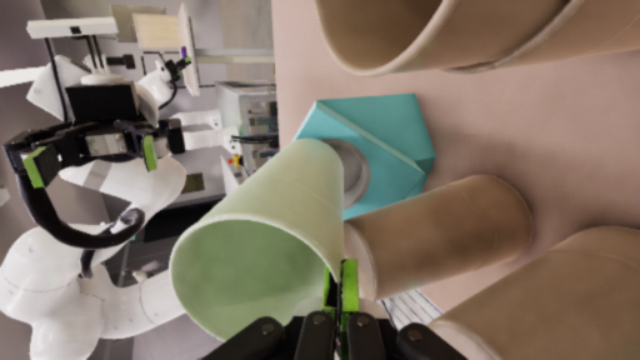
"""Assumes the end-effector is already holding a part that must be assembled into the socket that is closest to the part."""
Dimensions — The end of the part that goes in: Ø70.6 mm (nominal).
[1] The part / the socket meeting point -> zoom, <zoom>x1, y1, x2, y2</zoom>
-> <zoom>180, 50, 460, 330</zoom>
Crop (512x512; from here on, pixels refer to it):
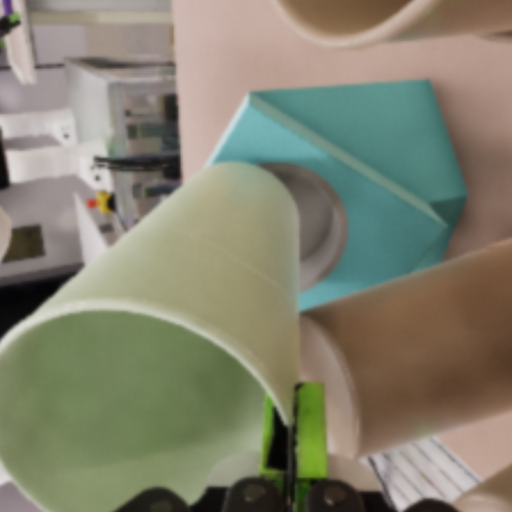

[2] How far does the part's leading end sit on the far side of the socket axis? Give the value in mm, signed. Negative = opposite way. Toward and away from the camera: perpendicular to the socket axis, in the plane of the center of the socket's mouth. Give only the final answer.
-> -10.4

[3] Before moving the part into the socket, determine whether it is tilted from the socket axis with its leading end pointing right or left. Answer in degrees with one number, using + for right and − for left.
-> 8

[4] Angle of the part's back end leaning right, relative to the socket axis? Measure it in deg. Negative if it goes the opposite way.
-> -8

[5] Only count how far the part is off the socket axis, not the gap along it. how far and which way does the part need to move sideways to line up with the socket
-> 20.7 mm right

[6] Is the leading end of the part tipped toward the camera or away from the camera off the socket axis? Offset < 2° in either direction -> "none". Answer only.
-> none

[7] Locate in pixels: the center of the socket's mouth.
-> [274, 233]

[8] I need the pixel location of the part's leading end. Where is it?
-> [236, 220]

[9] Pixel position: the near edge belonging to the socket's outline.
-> [275, 170]

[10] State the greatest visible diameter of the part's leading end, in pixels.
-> 124 px

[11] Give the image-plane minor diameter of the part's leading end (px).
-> 112 px

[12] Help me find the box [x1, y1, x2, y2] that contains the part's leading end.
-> [176, 161, 298, 275]

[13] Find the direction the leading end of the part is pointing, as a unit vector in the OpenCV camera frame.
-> [0.14, -0.41, 0.90]

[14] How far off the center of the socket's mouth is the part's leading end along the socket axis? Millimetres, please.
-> Can't tell exactly at this size: probably 0 to 19 mm. A closer look would settle it.

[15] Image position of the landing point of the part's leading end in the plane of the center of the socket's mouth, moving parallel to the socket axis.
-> [237, 216]
